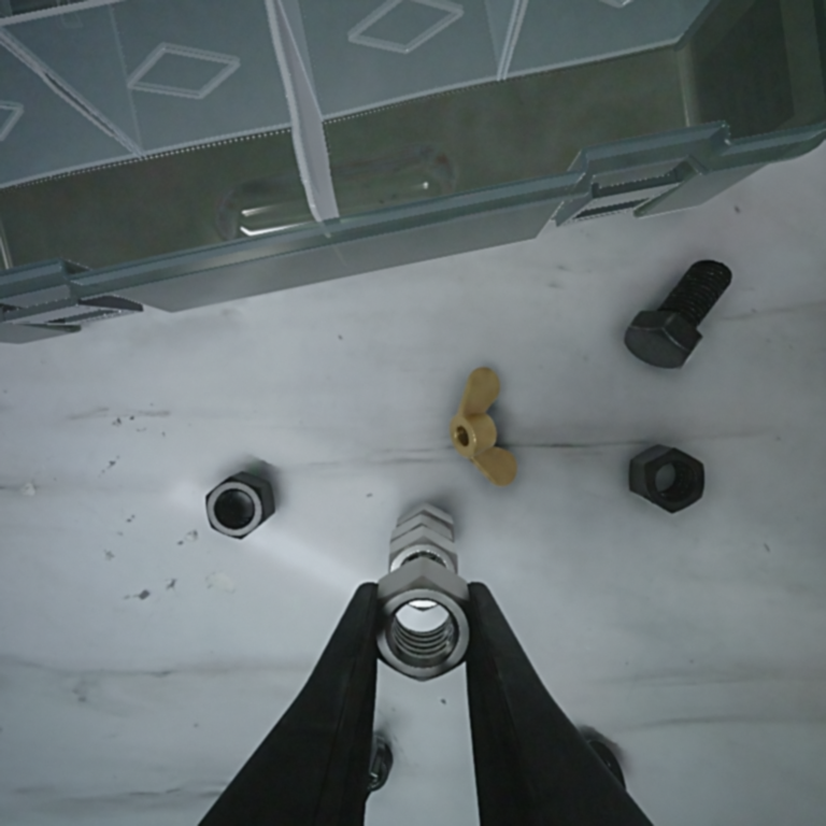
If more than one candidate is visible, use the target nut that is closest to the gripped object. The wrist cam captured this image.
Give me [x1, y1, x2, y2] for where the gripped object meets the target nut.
[300, 420, 550, 670]
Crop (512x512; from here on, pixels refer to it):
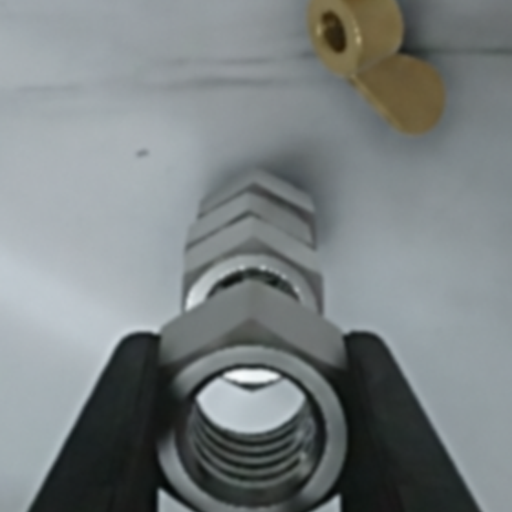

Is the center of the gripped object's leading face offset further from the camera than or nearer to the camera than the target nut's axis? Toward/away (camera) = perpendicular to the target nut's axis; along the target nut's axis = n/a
nearer

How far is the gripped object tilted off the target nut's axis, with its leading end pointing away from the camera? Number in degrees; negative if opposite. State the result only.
-2

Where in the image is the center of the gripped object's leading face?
[251, 373]

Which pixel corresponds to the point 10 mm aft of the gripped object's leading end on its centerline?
[250, 424]

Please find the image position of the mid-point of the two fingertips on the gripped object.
[250, 380]

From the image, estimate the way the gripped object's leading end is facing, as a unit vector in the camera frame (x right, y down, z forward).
[0.03, -0.10, 1.00]

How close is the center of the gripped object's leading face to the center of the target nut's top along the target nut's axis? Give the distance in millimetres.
28 mm

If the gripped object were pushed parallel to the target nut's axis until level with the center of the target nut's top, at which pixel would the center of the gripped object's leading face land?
[250, 279]

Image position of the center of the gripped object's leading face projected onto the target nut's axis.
[252, 424]
